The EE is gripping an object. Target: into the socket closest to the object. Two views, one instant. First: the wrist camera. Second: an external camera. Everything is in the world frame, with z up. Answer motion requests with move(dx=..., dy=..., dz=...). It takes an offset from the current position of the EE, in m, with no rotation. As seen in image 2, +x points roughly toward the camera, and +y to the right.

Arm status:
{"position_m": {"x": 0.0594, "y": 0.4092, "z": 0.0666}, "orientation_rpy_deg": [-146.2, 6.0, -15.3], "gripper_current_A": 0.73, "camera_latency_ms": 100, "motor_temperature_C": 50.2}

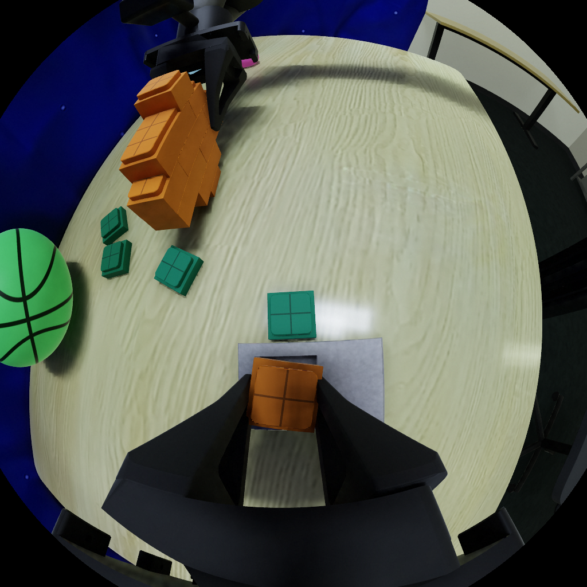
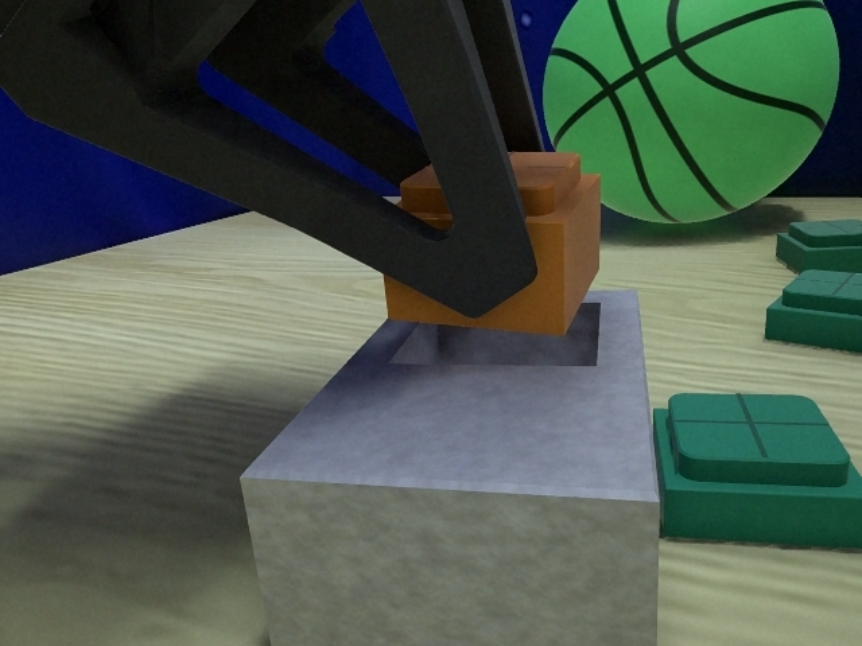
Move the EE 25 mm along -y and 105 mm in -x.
move(dx=-0.1050, dy=-0.0250, dz=0.0000)
